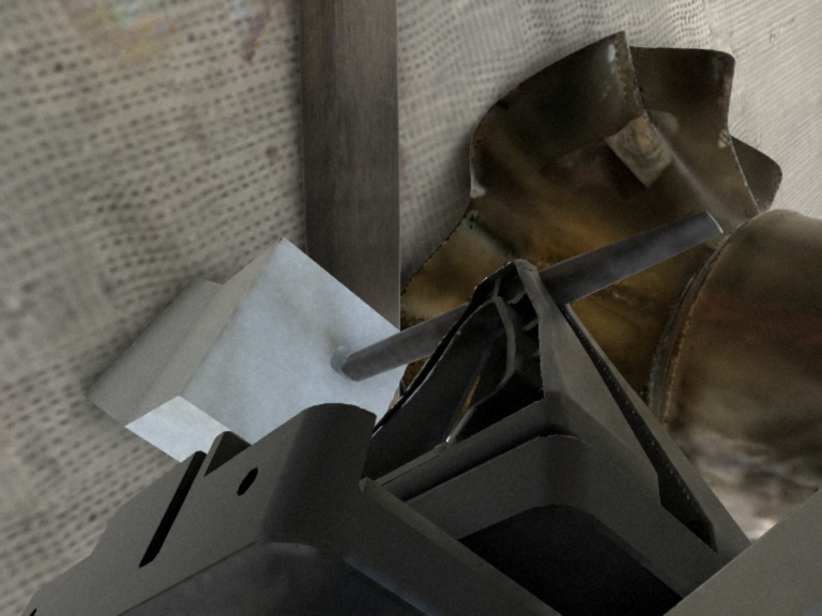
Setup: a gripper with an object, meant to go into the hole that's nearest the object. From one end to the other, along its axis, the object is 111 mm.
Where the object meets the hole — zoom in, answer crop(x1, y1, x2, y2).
crop(300, 320, 410, 430)
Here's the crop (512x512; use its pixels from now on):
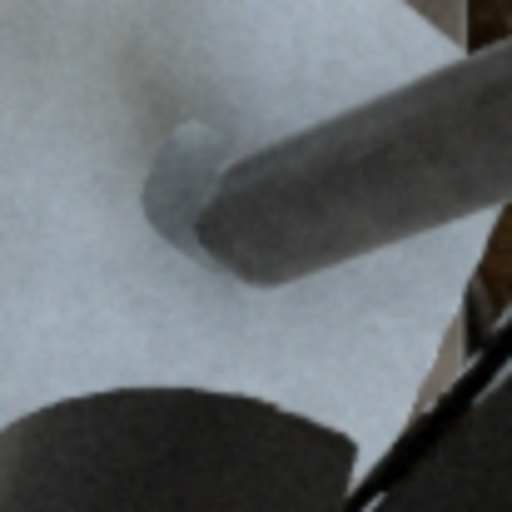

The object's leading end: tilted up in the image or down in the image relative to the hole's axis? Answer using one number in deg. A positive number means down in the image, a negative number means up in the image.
-1
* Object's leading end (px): (244, 227)
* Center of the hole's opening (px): (209, 197)
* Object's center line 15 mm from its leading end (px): (385, 170)
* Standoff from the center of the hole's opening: 2.7 mm
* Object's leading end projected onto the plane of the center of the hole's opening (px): (220, 237)
